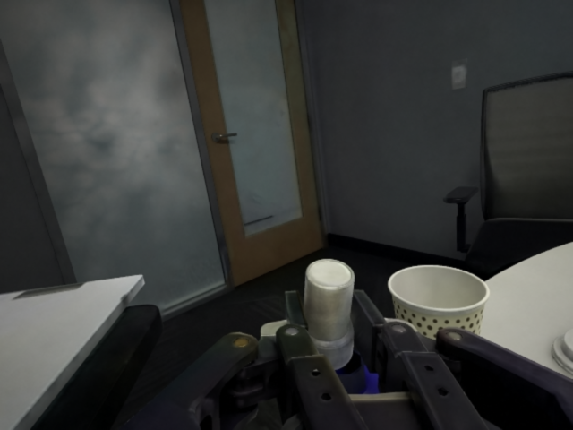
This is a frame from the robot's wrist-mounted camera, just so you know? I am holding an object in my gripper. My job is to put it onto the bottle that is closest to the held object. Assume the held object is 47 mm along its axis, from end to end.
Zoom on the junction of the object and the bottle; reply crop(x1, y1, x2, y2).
crop(260, 200, 440, 380)
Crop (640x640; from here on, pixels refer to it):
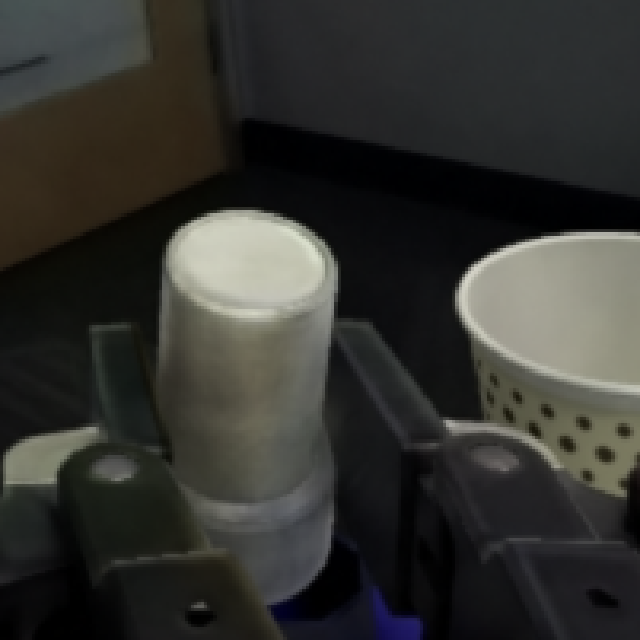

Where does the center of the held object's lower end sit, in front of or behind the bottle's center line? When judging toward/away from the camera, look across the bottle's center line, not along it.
Behind

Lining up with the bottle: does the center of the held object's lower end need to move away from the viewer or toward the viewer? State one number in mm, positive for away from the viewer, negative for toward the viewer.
-2

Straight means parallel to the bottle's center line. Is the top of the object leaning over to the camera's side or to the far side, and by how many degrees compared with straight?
To the camera's side, 14 degrees.

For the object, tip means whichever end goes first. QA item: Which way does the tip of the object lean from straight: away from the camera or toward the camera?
The tip leans 14° away from the camera.

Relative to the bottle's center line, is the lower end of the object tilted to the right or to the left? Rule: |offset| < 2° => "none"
Left

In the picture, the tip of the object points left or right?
left

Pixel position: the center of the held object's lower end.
(227,521)

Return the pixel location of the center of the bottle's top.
(291,572)

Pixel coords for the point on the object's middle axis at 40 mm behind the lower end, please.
(247,302)

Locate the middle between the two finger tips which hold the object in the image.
(225,384)

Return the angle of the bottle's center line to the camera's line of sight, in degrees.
52°

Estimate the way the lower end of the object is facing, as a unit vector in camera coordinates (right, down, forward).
[-0.01, 0.88, 0.47]

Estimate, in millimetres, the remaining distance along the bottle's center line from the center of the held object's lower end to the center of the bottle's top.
7 mm

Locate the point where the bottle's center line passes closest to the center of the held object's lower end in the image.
(286,528)

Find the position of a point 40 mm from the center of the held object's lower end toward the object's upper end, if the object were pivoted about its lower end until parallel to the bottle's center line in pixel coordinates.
(195,263)

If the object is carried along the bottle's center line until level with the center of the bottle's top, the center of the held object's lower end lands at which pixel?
(233,565)
